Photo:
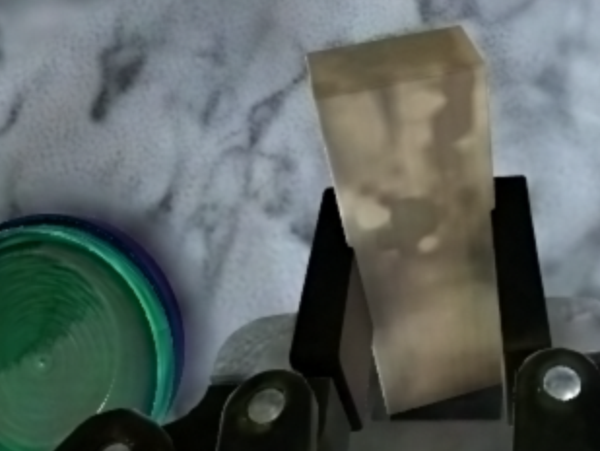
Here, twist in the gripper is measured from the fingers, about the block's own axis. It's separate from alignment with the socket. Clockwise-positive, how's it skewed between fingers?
-14°

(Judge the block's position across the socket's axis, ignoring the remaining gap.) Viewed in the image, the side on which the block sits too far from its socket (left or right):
Right

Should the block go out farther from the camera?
No

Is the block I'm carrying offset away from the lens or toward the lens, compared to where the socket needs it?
It's offset away from the lens.

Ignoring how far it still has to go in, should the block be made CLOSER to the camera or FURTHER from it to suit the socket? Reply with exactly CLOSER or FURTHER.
CLOSER

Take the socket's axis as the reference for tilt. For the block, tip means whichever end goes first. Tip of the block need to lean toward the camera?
Yes

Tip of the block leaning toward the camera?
No

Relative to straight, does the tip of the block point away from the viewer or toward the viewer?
away

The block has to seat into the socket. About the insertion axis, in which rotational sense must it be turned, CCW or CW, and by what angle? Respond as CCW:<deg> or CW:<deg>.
CW:19

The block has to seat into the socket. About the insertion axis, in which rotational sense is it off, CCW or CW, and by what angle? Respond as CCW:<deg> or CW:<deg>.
CCW:19
